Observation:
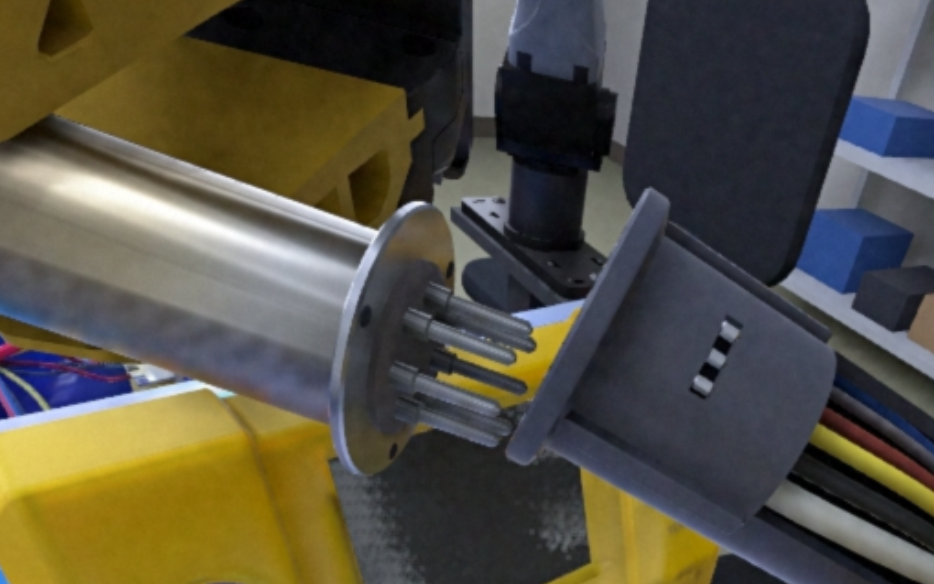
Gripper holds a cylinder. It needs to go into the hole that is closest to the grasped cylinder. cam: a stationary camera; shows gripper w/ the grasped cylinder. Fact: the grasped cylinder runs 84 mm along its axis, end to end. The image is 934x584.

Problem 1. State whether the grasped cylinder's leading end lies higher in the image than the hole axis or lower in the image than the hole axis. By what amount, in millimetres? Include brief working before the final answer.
Leading end at (517, 387), hole at (572, 326)
Gap along the axis ≈ 2.0 mm
Pushed straight in, it lands at (534, 397)
Its miss has a component of 80.3 px toward the bottom of the picture
Scale that way ≈ 9.62 px/mm
Offset = 80.3 / 9.62 = 8.3 mm
=> lower, 8.3 mm
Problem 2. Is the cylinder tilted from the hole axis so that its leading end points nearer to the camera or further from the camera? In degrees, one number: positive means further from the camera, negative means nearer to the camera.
-8
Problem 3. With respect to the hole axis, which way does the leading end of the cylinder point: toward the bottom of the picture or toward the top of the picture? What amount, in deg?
up, 11°
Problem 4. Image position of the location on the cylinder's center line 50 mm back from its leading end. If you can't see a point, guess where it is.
(56, 227)
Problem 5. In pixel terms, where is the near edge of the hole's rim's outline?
(575, 320)
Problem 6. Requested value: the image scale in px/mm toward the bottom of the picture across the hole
10.0
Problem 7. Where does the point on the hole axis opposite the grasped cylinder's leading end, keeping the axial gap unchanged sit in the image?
(554, 315)
